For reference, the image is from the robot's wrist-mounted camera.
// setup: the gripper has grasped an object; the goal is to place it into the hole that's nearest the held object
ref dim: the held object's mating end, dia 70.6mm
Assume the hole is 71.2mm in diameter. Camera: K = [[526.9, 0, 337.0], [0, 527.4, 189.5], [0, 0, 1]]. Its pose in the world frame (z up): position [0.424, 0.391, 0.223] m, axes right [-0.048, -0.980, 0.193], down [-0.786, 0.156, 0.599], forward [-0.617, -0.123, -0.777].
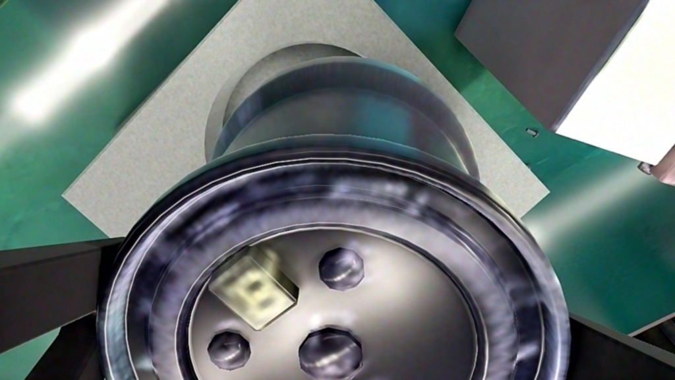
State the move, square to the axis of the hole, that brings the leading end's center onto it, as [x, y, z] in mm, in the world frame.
[3.9, 10.4, -3.7]

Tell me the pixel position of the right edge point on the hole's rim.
(416, 150)

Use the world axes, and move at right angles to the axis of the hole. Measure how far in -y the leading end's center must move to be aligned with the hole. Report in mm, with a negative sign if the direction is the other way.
-10.4

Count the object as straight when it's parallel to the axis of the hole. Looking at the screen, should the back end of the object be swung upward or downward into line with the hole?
upward

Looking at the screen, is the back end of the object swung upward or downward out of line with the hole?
downward

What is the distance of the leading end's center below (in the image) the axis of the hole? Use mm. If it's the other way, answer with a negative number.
3.7

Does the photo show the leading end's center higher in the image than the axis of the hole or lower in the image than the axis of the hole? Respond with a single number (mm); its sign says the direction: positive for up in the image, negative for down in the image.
-3.7

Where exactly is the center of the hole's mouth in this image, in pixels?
(310, 150)

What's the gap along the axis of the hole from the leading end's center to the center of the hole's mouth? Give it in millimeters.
Unclear when looking along the axis: about 22 to 41 mm. A side view would help.

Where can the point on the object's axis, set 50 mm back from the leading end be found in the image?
(336, 287)

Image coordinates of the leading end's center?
(343, 184)

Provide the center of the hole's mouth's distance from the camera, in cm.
17.8 cm

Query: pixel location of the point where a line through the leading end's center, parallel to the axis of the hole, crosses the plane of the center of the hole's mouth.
(343, 161)

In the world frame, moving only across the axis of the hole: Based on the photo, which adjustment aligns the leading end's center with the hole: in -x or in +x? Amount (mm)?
+x, 3.9 mm

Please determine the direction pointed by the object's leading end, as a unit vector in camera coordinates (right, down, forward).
[0.04, -0.40, 0.91]

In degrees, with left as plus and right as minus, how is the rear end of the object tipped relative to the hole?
+2°

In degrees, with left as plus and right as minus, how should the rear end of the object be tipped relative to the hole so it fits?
-2°

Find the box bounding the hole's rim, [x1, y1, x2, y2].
[205, 40, 416, 250]

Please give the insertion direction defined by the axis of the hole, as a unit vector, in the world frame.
[-0.41, -0.16, -0.90]
